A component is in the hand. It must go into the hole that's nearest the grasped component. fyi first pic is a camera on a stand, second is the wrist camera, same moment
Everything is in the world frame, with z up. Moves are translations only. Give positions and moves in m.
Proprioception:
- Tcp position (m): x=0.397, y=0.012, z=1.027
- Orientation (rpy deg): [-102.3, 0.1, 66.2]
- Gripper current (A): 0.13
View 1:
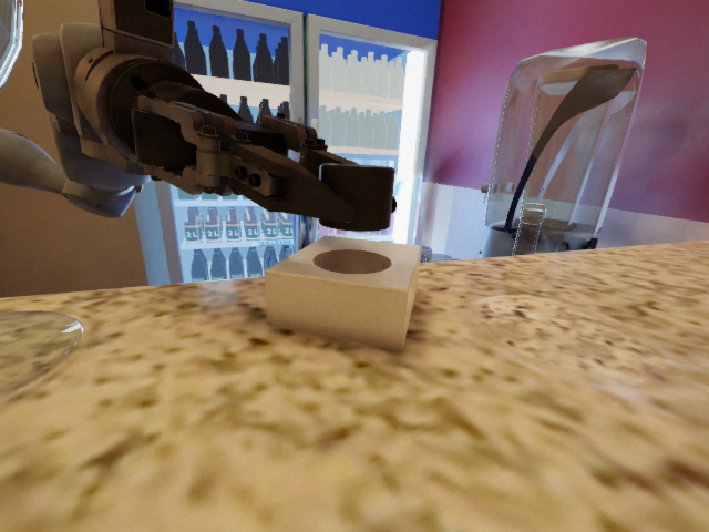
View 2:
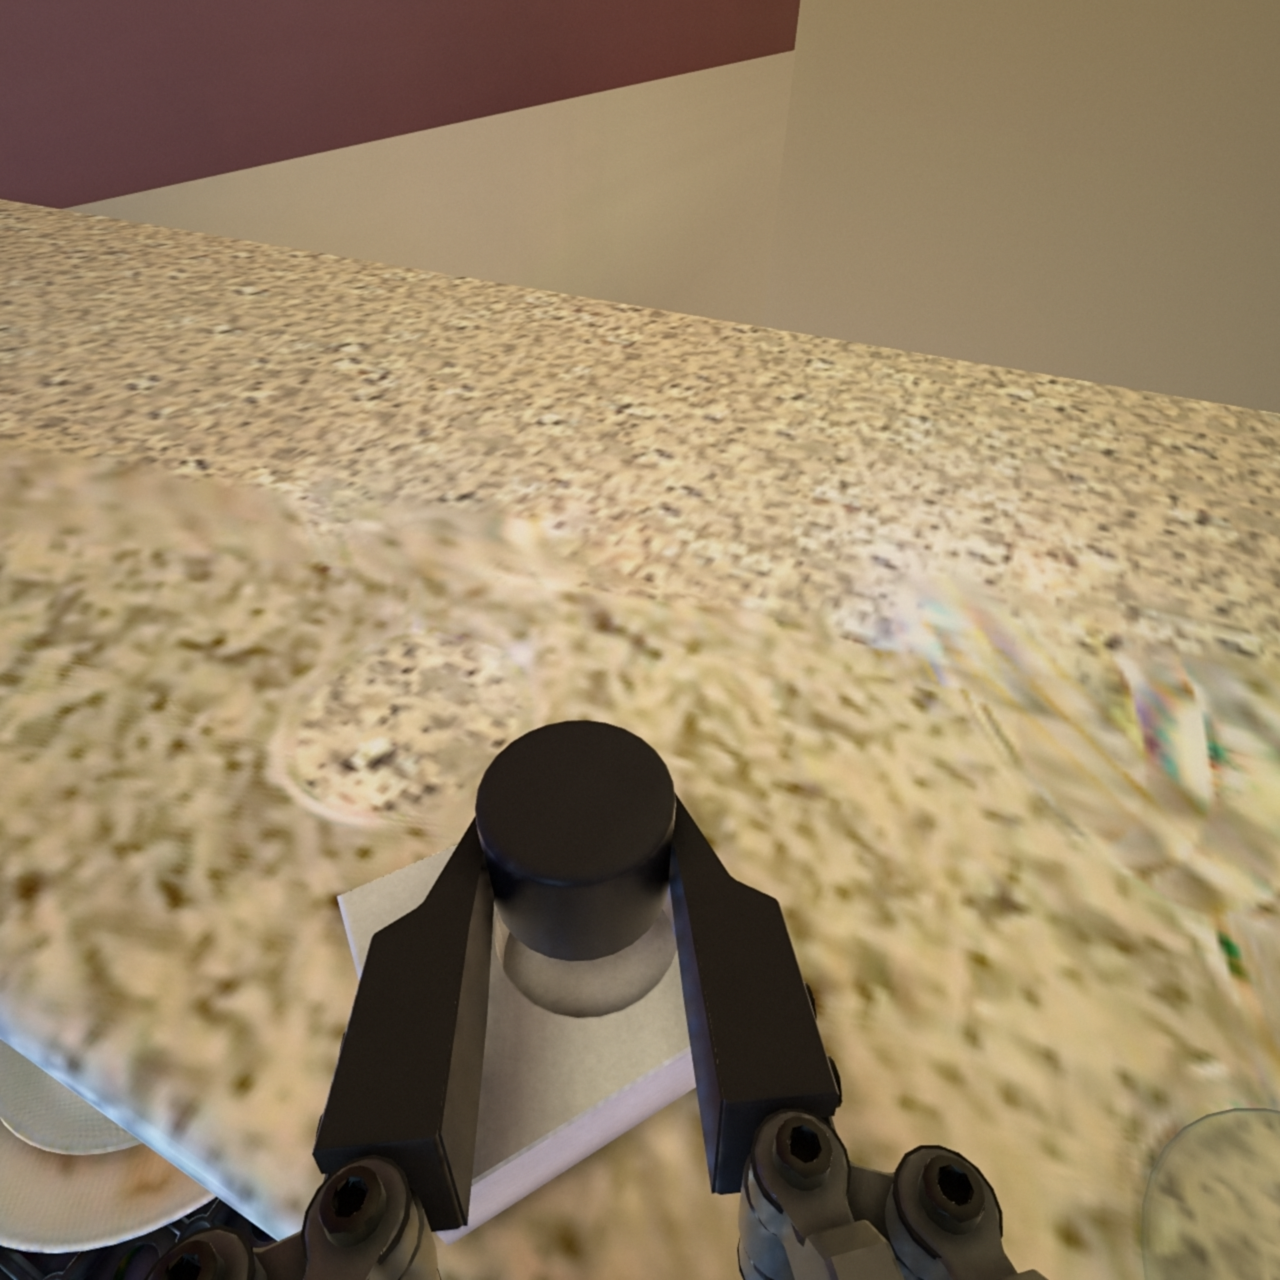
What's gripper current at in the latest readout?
0.13 A
